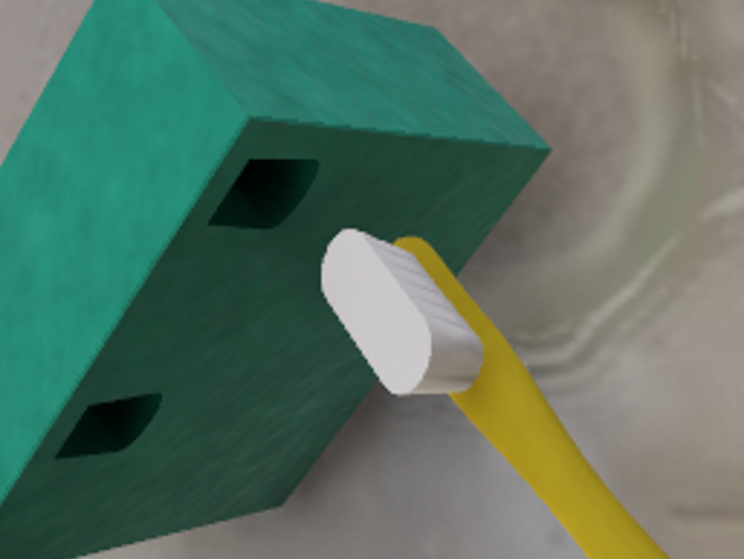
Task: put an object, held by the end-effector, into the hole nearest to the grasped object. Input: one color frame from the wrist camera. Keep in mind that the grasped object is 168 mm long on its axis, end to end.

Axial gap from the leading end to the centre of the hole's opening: 17.4 mm
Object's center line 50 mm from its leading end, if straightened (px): (588,526)
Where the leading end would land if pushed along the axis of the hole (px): (300,171)
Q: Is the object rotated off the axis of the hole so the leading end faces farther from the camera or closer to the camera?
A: Farther
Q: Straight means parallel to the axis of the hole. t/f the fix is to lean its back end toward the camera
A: false
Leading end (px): (365,251)
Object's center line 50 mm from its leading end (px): (545,493)
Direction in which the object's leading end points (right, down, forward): [-0.48, -0.50, 0.72]
